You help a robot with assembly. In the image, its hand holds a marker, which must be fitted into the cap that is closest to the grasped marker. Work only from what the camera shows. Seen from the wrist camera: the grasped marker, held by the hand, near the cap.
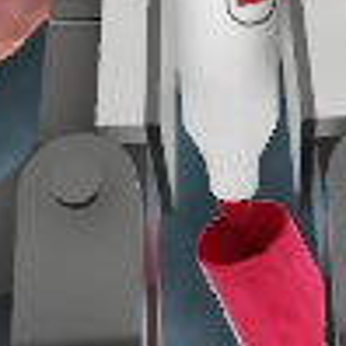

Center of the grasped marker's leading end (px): [235, 223]
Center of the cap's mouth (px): [241, 233]
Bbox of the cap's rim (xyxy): [199, 203, 283, 264]
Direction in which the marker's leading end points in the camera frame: [0.06, 0.92, 0.38]
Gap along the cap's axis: 2 mm
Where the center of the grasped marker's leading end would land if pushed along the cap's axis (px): [240, 232]

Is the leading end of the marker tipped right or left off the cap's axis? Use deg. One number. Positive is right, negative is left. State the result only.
-20

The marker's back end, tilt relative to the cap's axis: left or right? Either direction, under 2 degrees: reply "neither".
Right

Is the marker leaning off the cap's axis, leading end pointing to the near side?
No

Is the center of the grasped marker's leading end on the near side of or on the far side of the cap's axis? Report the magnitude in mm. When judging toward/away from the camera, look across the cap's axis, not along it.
0 mm
